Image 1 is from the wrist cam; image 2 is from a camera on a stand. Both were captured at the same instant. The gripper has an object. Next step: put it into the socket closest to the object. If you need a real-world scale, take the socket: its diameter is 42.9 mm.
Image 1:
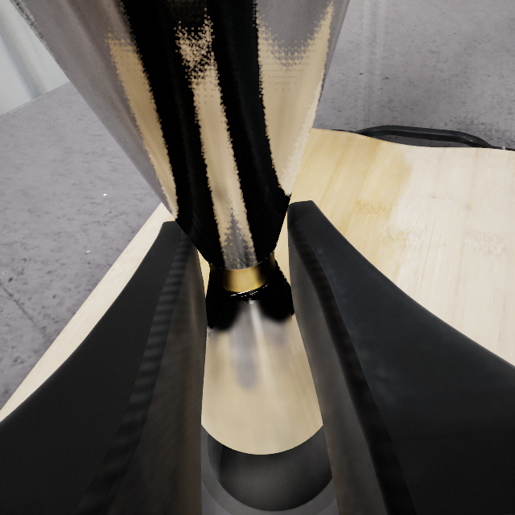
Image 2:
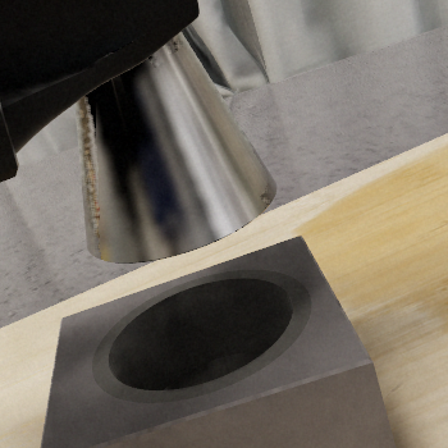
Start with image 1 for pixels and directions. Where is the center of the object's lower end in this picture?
(263,380)
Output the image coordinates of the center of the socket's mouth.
(273,436)
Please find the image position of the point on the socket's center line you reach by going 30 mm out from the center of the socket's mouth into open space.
(263,394)
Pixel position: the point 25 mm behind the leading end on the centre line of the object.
(254,330)
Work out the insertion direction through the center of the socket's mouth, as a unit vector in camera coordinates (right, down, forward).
[0.12, 0.67, 0.73]
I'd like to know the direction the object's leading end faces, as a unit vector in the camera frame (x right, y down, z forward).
[0.10, 0.69, 0.72]
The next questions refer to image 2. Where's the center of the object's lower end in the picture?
(179,213)
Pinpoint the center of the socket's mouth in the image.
(197,329)
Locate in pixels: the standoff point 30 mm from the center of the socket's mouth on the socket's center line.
(151,209)
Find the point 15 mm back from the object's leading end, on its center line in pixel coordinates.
(157,147)
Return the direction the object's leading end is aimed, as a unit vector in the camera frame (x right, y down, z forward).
[0.32, 0.83, 0.46]
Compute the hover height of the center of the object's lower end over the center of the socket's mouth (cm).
2.57
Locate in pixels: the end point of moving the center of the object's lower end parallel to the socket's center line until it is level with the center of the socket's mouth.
(217,314)
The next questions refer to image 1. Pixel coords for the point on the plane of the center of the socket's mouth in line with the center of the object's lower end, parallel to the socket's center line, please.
(272,417)
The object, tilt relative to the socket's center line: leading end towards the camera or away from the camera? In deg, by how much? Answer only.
1° towards
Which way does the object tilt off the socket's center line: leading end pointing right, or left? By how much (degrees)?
2° left
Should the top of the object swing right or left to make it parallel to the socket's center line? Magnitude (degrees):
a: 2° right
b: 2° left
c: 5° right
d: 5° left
b
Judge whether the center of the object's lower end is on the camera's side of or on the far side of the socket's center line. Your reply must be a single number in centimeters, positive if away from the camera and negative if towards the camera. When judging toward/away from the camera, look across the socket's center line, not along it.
0.61
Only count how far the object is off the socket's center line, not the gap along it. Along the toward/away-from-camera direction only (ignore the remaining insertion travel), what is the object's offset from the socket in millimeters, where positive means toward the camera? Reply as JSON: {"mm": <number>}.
{"mm": -6.1}
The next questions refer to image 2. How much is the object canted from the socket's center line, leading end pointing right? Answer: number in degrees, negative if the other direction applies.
-2
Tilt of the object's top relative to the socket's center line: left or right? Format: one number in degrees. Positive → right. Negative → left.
2
